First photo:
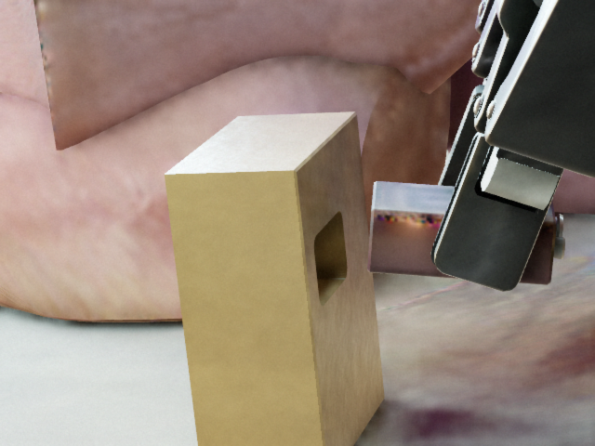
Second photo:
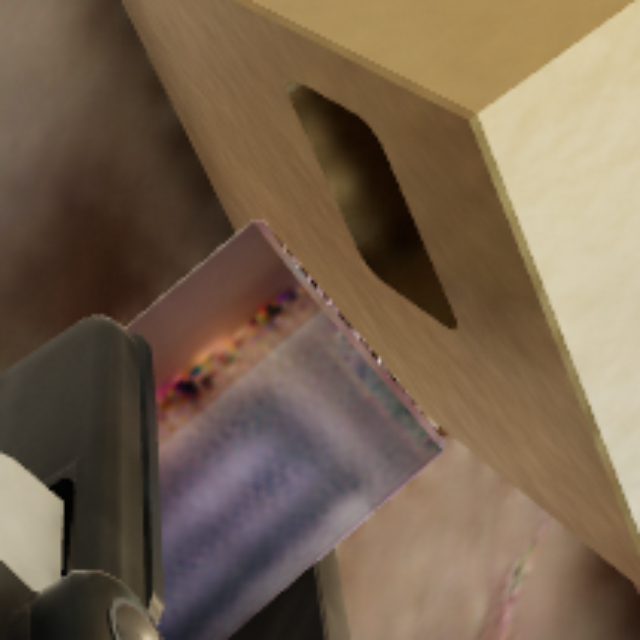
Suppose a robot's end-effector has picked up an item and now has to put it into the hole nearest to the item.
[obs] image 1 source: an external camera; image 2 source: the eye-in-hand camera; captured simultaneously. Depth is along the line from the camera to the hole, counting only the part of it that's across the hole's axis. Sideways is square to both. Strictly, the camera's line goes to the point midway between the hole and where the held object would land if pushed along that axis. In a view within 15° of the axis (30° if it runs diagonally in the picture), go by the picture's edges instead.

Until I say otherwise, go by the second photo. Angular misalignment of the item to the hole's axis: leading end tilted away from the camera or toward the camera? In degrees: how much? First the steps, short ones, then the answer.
If it were straight, the item would be seen about 76° from end-on
It's seen about 91° from end-on
Its tail end leans 91 - 76 = 15° away from the camera, so its leading end points toward the camera
So: 15° toward

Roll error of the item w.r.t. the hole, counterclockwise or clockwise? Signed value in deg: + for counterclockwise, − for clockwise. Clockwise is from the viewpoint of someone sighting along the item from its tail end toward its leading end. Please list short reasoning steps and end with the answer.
Across its leading end, its midline runs from (279, 243) to (421, 410)
Matched to the hole, that would run from (282, 246) to (418, 407)
So it's rolled about 3° counterclockwise
So: 3

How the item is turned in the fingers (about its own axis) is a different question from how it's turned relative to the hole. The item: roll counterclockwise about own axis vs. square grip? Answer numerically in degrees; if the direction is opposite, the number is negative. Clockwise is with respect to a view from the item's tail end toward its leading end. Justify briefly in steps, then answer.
Across its leading end, its midline runs from (279, 243) to (421, 410)
Square in the fingers, that would run from (276, 239) to (425, 415)
So it's rolled about 4° clockwise
So: -4

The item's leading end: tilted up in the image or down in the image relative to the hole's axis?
Up

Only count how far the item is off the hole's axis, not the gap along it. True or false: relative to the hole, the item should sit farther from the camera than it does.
True

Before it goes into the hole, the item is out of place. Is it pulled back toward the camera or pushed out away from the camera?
Pulled back

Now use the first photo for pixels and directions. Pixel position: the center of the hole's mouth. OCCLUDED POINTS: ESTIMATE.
(331, 257)

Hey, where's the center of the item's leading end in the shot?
(370, 225)

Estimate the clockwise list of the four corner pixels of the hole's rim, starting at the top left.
(341, 207), (348, 275), (320, 309), (312, 239)

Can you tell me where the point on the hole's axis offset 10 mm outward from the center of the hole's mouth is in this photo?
(369, 257)

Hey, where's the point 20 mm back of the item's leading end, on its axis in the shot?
(450, 231)

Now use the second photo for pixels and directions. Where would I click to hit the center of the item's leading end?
(353, 330)

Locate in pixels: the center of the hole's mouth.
(369, 203)

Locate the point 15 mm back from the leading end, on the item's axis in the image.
(233, 432)

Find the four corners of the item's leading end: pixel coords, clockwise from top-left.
(250, 206), (388, 368), (458, 457), (311, 284)

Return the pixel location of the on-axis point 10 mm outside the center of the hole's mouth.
(290, 260)

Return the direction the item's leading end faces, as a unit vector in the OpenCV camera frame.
[0.77, -0.64, 0.08]

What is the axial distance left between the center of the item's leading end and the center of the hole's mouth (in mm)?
9.1

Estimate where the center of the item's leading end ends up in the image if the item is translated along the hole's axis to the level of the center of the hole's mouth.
(425, 275)

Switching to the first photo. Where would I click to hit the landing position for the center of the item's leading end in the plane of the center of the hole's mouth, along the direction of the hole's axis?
(335, 226)
